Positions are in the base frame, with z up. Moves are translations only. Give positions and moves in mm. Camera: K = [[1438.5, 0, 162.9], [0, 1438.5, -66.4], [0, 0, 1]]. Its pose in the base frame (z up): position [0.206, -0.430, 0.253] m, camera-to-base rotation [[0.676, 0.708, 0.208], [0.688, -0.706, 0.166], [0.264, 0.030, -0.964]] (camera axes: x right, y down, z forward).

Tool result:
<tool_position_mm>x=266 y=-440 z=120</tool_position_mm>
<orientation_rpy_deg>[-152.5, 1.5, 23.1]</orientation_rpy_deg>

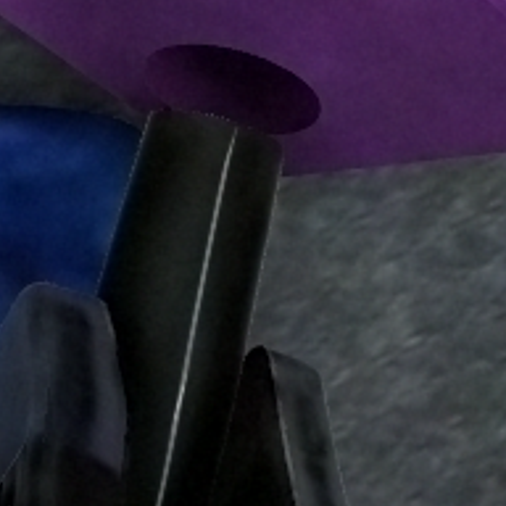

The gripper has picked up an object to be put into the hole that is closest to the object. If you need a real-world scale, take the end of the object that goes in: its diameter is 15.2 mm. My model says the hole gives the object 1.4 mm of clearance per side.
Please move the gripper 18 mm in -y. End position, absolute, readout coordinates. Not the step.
x=266 y=-458 z=120
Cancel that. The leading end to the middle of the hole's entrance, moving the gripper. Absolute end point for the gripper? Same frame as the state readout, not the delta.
x=263 y=-437 z=125
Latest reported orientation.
[-152.5, 1.5, 23.1]
